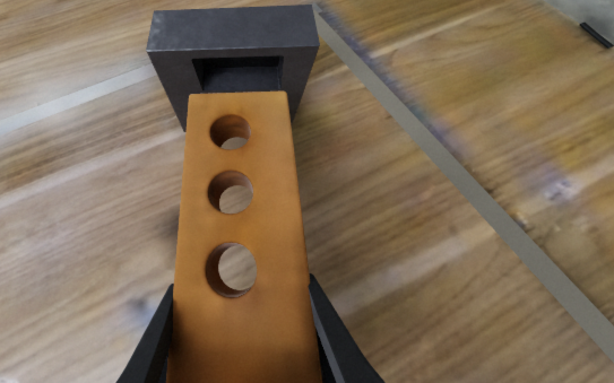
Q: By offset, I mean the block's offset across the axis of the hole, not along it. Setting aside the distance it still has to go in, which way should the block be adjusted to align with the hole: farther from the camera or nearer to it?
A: Farther
